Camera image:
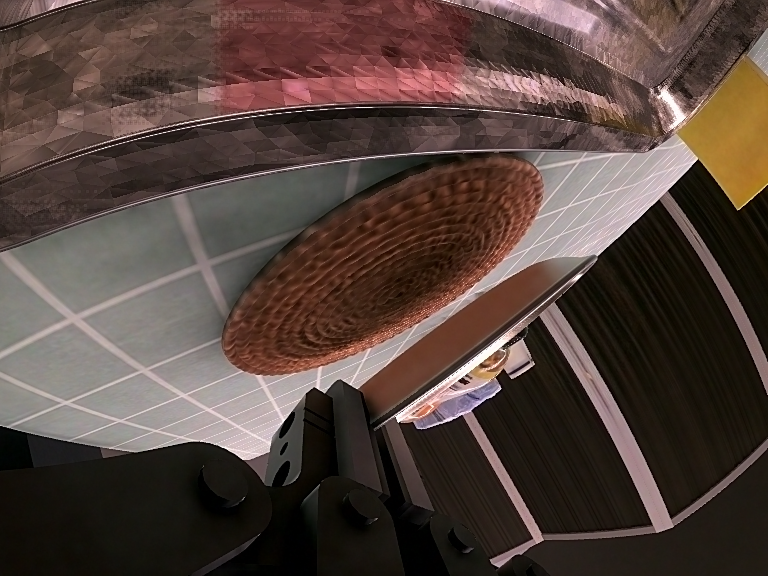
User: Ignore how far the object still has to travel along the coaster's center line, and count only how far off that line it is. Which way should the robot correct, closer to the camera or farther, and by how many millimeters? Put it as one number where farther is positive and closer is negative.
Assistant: +14.0 mm
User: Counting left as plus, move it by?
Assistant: -1.9 mm
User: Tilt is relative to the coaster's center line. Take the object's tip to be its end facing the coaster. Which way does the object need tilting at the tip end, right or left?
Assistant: Right
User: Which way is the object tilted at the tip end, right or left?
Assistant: Left
